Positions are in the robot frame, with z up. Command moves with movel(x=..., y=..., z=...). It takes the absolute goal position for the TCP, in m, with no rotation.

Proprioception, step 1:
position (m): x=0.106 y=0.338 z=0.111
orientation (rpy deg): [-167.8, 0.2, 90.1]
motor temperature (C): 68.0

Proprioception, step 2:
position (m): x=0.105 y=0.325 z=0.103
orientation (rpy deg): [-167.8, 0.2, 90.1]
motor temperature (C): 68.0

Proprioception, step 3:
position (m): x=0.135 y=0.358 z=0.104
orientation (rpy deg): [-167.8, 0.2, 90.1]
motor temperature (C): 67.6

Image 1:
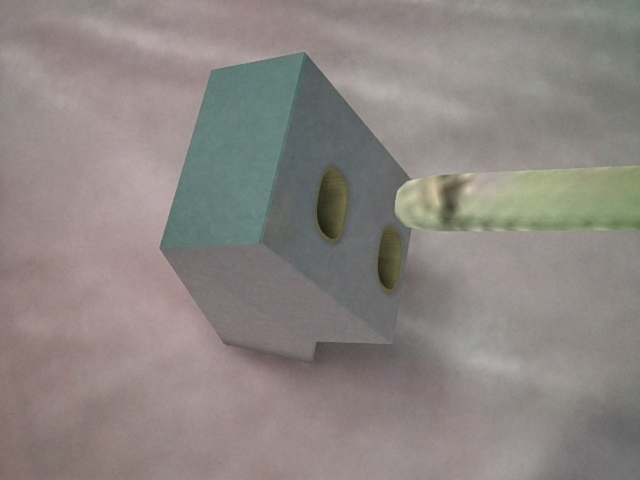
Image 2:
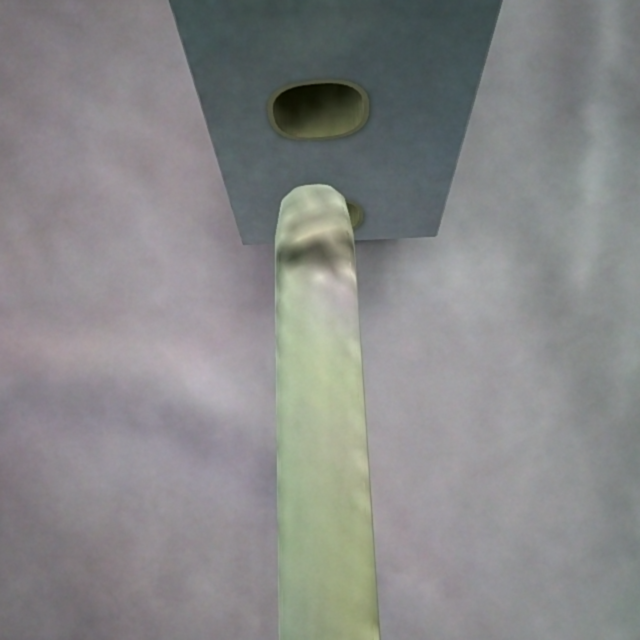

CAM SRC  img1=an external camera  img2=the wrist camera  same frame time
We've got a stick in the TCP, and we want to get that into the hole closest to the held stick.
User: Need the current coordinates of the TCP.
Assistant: x=0.135 y=0.358 z=0.104
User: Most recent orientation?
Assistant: [-167.8, 0.2, 90.1]
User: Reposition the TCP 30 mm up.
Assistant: movel(x=0.135, y=0.358, z=0.134)
